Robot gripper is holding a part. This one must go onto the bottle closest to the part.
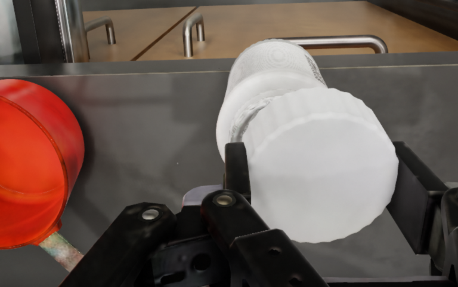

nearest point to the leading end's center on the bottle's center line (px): [282, 160]
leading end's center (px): [310, 154]
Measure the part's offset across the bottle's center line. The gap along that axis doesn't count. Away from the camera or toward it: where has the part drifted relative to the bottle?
Toward it
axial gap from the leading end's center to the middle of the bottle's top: 1.2 cm
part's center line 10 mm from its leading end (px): [316, 169]
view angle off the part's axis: 33°
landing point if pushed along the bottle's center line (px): [307, 141]
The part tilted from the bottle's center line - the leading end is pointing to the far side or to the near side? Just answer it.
near side
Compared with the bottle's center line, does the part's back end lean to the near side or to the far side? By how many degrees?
9° to the far side
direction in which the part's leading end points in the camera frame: [-0.04, -0.49, 0.87]
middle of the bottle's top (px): [281, 147]
